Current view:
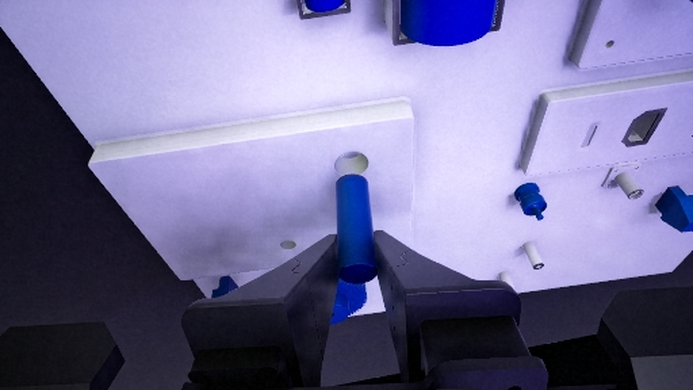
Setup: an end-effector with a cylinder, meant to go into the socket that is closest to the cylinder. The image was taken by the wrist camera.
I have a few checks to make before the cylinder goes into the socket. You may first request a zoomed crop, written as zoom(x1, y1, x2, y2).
zoom(260, 100, 470, 310)
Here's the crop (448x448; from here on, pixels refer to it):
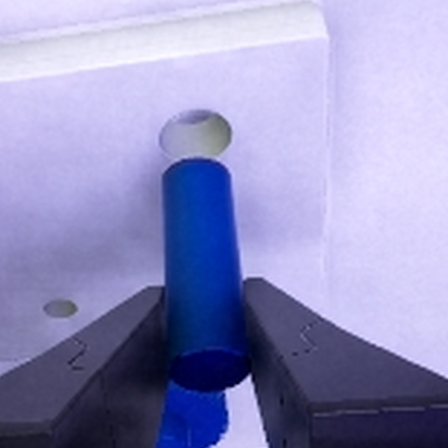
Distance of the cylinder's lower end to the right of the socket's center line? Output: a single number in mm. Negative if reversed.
-1
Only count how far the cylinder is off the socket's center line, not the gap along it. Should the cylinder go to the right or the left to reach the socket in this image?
The right
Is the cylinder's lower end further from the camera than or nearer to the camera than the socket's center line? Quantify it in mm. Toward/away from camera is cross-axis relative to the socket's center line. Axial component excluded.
4 mm further
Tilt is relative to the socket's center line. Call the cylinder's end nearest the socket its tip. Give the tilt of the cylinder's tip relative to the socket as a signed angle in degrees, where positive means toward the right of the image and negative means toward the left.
+3.2°
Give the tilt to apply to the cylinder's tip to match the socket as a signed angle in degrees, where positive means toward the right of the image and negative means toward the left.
-3.2°
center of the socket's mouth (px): (195, 138)
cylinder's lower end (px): (196, 180)
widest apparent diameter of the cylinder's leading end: 71 px
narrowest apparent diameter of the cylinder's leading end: 48 px
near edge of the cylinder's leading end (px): (192, 155)
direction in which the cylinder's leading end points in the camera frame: [-0.04, -0.74, 0.67]
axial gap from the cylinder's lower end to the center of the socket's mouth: 9 mm
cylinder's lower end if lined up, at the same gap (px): (200, 166)
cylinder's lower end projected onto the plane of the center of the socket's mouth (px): (192, 152)
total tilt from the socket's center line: 3.2°
